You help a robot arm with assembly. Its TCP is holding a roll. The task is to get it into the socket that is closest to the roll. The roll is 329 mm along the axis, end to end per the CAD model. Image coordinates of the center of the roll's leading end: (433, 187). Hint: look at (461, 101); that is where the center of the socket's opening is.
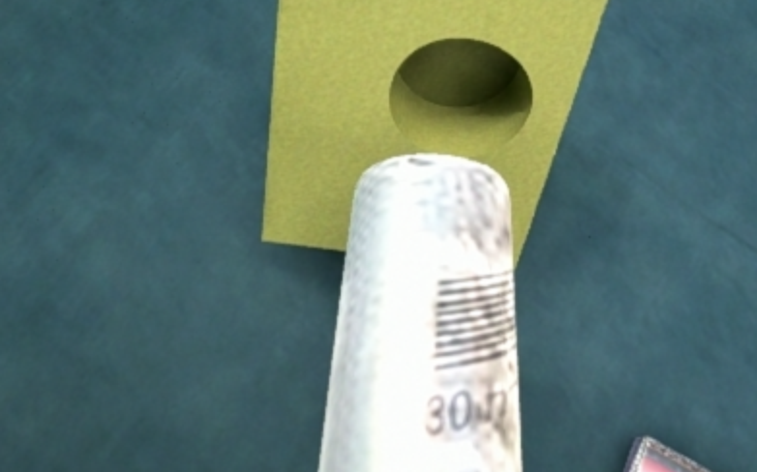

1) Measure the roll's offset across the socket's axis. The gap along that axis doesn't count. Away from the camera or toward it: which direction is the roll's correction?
Toward the camera.
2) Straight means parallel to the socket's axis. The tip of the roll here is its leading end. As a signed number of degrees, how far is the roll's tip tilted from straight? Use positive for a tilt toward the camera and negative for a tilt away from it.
+25.0°
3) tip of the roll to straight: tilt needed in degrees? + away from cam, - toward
+25.0°
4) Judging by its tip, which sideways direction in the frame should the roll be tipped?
Left
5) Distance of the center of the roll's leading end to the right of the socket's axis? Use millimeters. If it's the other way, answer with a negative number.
-7.4
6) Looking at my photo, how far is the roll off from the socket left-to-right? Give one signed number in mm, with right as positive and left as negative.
-7.4 mm
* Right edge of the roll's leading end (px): (507, 188)
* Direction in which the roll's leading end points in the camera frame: [-0.01, -0.85, 0.53]
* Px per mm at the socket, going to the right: 3.8
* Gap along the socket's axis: 29.1 mm
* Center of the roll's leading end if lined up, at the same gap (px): (465, 166)
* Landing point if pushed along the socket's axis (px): (433, 120)
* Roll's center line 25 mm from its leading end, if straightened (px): (432, 264)
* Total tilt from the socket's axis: 25.1°
